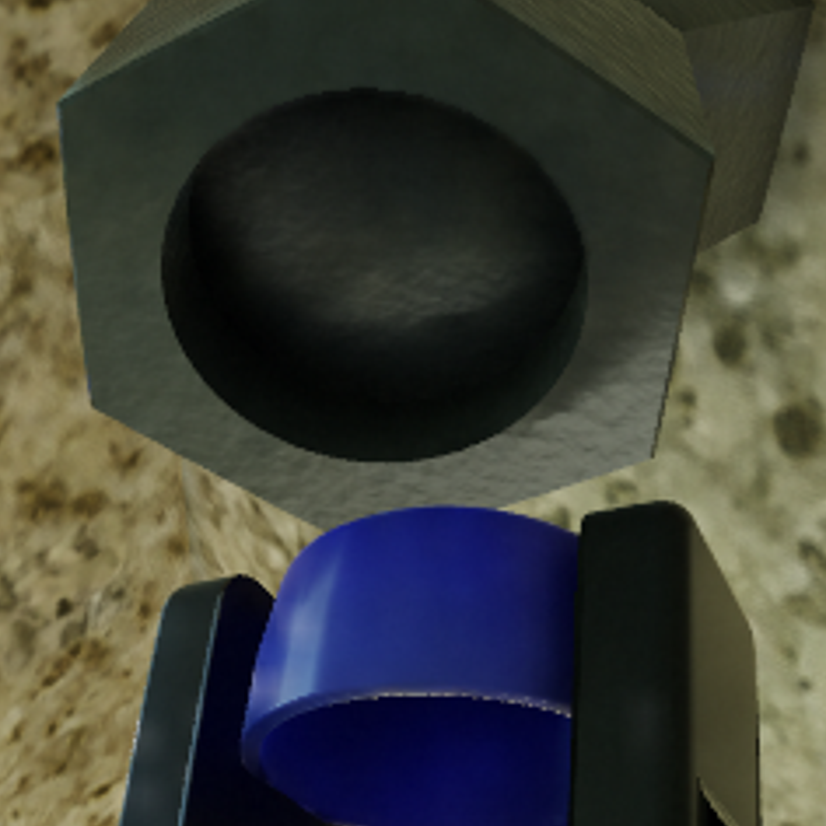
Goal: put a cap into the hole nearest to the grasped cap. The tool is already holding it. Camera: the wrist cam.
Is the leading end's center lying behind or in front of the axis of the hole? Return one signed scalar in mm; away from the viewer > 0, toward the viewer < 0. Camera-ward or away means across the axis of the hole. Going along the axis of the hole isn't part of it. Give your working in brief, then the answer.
Leading end at [461, 597], hole at [370, 293]
Gap along the axis ≈ 17.9 mm
Pushed straight in, it lands at [473, 451]
Its miss has a component of 141.3 px away from the viewer
Scale that way ≈ 9.59 px/mm
Offset = 141.3 / 9.59 = 14.7 mm
Answer: +14.7
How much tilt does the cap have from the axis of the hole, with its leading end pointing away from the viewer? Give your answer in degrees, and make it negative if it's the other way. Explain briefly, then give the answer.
If it were straight, the cap would be seen about 46° from end-on
It's seen about 61° from end-on
Its tail end leans 61 - 46 = 15° away from the viewer, so its leading end points toward the viewer
Answer: -15
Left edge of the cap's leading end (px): [280, 574]
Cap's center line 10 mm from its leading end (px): [453, 715]
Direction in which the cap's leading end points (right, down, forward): [0.02, -0.79, 0.62]
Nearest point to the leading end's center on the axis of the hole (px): [338, 429]
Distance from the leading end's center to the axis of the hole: 18.2 mm
